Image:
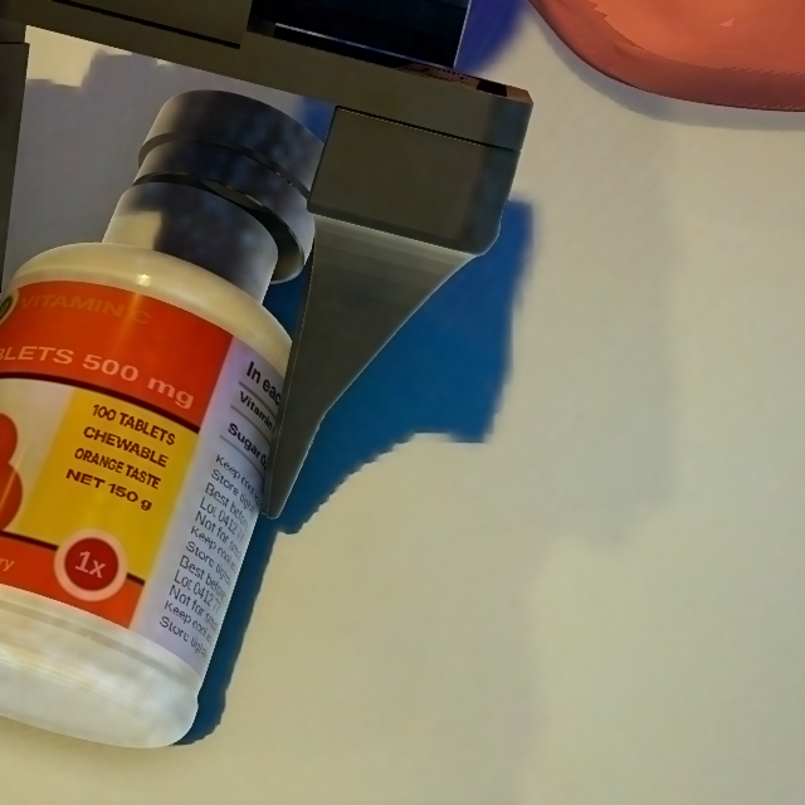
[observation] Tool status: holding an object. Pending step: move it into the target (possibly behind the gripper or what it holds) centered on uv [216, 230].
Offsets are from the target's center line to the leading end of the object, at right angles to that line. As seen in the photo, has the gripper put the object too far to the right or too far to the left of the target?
It has put it too far to the left.
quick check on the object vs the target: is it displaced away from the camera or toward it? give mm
toward the camera, 1.4 mm
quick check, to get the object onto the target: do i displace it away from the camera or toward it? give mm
away from the camera, 1.4 mm
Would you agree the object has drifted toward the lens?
Yes
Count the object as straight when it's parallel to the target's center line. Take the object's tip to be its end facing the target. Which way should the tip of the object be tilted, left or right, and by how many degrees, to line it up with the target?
Right, 4 degrees
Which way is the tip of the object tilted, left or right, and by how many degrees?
Left, 4 degrees
